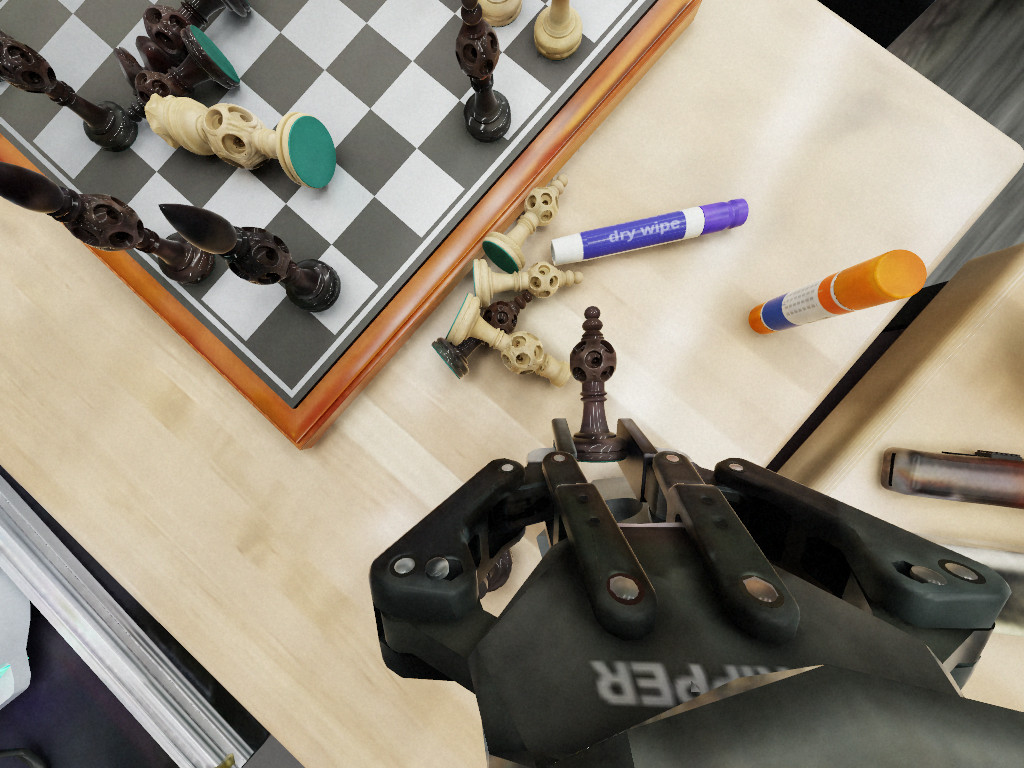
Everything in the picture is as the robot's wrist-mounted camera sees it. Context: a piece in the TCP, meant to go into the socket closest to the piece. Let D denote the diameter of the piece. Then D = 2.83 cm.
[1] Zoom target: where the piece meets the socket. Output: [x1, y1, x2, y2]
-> [440, 270, 780, 610]
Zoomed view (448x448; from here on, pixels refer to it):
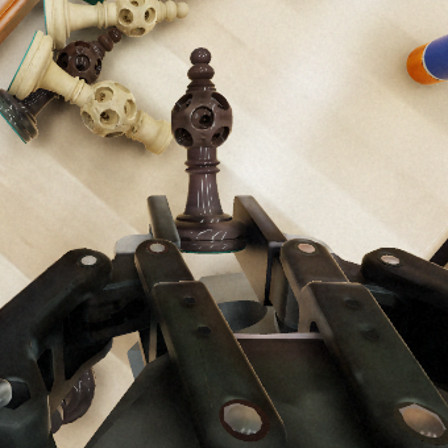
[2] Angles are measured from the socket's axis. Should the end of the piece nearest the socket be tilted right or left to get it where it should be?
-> right
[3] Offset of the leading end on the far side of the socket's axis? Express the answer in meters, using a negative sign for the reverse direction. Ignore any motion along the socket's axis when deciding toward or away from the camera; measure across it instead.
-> -0.0054
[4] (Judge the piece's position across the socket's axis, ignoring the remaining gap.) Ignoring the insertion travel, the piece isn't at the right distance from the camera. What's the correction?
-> Move it farther from the camera.
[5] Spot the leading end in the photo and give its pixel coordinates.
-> (204, 246)
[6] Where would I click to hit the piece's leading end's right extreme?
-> (247, 247)
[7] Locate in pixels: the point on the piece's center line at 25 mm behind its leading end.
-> (201, 174)
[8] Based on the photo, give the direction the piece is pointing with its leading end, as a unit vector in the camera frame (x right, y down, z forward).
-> [0.02, 1.00, -0.04]
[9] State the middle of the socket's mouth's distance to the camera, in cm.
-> 17.7 cm
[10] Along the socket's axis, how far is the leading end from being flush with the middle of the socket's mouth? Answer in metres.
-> 0.0266 m
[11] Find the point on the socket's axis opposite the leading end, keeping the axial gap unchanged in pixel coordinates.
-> (203, 243)
